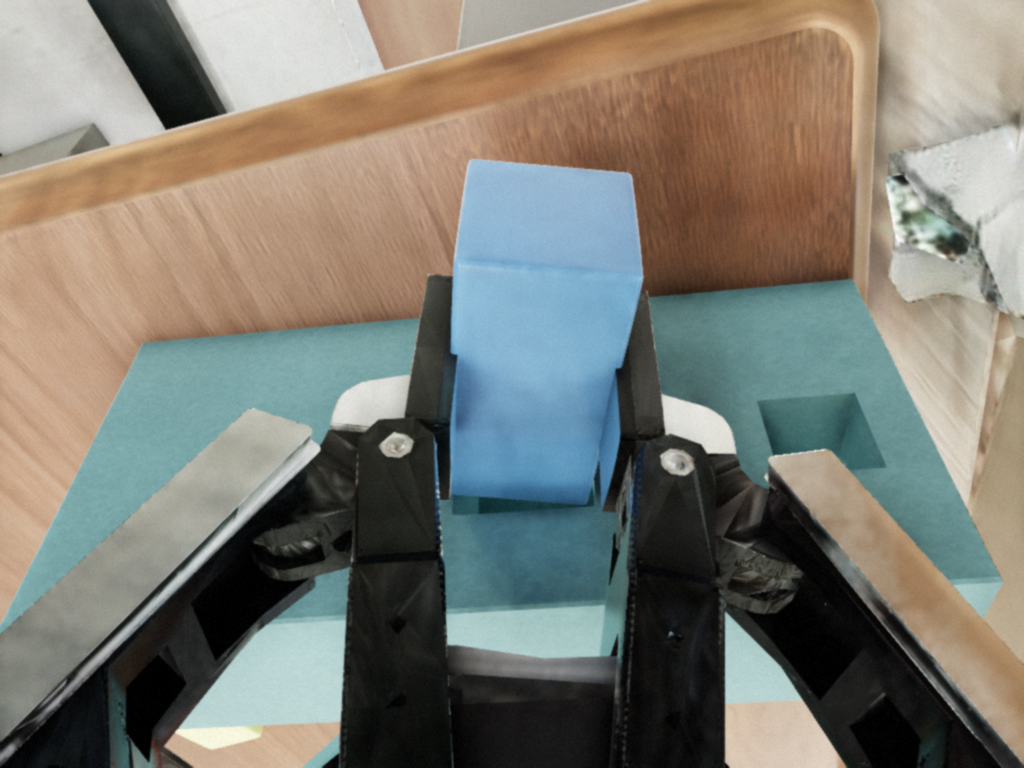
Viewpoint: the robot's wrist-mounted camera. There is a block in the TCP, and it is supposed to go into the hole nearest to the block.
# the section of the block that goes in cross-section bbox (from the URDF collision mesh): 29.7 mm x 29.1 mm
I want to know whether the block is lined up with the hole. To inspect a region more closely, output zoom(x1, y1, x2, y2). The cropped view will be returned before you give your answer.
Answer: zoom(250, 110, 680, 540)
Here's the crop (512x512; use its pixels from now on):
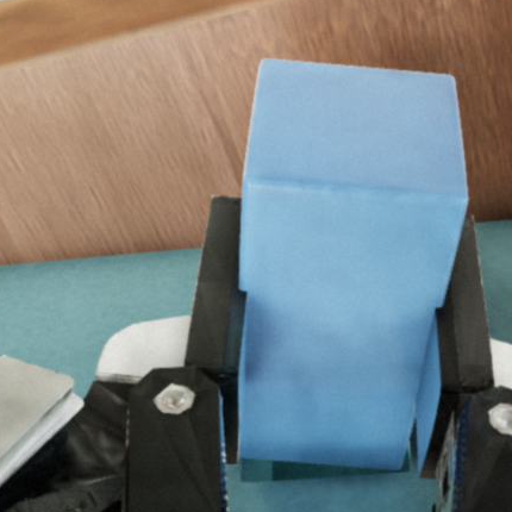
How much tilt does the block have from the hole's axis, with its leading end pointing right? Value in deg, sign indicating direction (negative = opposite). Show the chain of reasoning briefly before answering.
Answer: Leading end at (320, 399)
50 mm back along its center line: (348, 180)
If it were straight, that would be at (282, 172)
The difference has a component of 63.3 px right
At about 6.93 px/mm, that's 63.3 / 6.93 = 9.1 mm
Its tail end leans asin(9.1 / 50) = 10° that way, so its leading end points left
Answer: -10
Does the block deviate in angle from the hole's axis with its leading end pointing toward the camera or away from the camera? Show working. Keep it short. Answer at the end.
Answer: If it were straight, the block would be seen about 42° from end-on
It's seen about 39° from end-on
Its tail end leans 42 - 39 = 3° toward the camera, so its leading end points away from the camera
Answer: away
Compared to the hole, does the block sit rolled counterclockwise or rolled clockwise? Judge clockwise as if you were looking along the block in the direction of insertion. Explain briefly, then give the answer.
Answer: Across its leading end, its midline runs from (241, 392) to (400, 405)
Matched to the hole, that would run from (240, 395) to (400, 403)
So it's rolled about 3° clockwise
Answer: clockwise
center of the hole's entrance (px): (324, 410)
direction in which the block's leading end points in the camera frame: [-0.07, 0.69, 0.72]
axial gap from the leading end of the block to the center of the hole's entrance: 3.1 mm
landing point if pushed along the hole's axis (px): (322, 410)
